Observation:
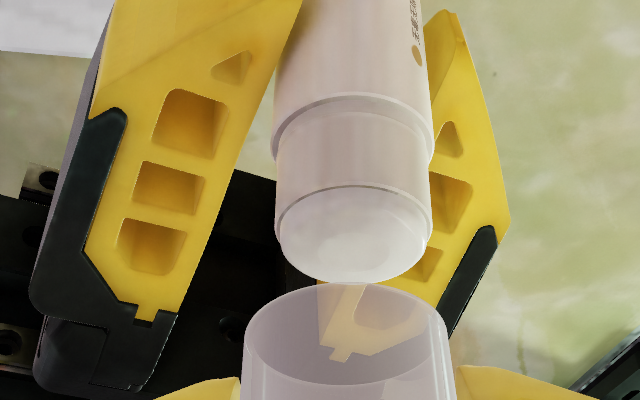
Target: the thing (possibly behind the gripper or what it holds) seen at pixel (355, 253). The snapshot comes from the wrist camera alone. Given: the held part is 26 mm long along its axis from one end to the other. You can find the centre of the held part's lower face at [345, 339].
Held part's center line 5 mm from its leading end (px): [346, 374]
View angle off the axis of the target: 57 deg
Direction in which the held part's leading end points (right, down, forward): [-0.01, -0.75, 0.66]
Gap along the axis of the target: 14.1 mm
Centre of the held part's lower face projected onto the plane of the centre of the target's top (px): [342, 245]
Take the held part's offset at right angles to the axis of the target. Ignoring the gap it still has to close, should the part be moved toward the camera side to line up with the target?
No
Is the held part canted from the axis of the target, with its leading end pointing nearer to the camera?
No
